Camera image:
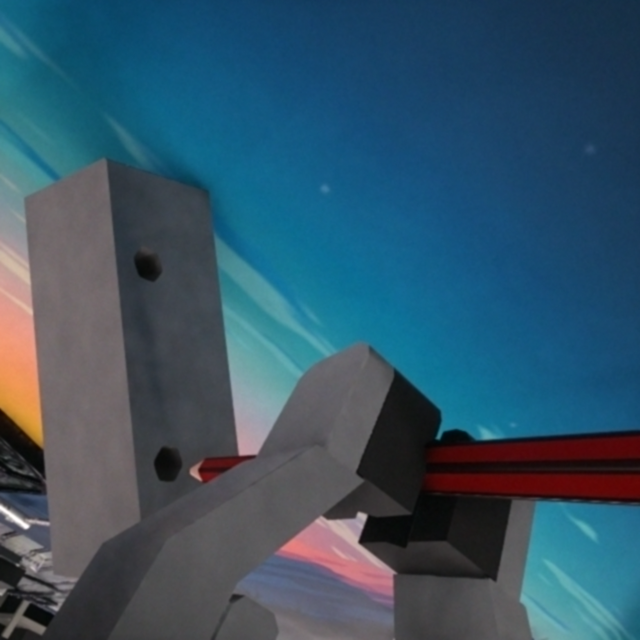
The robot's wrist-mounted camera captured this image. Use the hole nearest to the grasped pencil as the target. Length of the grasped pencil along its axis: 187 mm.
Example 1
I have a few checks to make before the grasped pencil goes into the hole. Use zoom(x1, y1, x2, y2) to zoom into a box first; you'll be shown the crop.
zoom(100, 400, 310, 610)
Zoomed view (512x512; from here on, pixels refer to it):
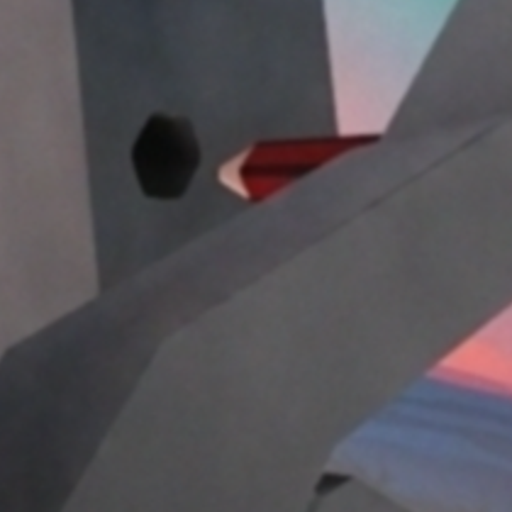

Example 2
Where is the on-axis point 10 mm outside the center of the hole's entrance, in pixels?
(225, 153)

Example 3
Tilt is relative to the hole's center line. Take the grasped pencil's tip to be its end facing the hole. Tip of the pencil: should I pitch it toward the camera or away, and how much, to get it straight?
Toward, 26.7°

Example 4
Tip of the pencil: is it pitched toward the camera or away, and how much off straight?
Away, 26.7°

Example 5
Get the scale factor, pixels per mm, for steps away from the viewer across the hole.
6.2

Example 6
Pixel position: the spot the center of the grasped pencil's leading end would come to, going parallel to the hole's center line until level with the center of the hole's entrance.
(167, 174)

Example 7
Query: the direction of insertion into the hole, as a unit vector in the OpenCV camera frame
[-0.84, 0.16, 0.51]

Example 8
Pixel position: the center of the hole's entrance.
(167, 155)

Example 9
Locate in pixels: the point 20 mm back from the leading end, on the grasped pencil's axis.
(273, 172)

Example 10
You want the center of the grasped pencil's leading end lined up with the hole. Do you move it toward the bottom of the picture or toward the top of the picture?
Up

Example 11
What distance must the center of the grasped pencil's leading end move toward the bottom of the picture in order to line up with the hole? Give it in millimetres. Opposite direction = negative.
-2

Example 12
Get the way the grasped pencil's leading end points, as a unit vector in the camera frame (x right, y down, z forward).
[-0.51, 0.23, 0.83]

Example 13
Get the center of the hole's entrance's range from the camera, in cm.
17.5 cm

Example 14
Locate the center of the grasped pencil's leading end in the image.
(216, 173)
